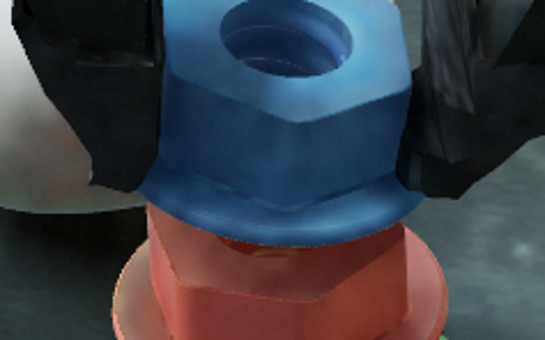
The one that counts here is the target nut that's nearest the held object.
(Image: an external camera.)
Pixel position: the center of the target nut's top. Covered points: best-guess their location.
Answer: [275, 214]

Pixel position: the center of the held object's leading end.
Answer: [269, 141]

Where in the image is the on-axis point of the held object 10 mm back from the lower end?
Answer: [282, 62]

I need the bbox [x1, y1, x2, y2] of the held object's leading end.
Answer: [99, 37, 440, 252]

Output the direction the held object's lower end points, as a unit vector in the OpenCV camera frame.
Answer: [-0.08, 0.78, 0.62]

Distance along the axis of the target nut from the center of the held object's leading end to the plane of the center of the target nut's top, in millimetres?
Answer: 8.2 mm

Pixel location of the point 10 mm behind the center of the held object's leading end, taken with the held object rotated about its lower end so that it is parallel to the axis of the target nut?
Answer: [265, 63]

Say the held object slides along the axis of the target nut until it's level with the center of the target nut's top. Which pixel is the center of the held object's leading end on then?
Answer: [273, 204]

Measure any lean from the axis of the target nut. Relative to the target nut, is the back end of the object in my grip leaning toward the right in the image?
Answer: Yes

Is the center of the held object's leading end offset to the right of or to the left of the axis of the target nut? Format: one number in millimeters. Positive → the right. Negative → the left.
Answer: -0.2

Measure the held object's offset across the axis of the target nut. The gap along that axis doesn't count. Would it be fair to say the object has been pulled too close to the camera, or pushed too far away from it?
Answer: pushed

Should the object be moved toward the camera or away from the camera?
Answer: toward the camera

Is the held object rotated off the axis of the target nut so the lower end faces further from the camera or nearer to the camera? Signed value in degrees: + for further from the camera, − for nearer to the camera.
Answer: -0.9

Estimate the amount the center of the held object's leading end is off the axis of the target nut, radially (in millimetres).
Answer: 1.6
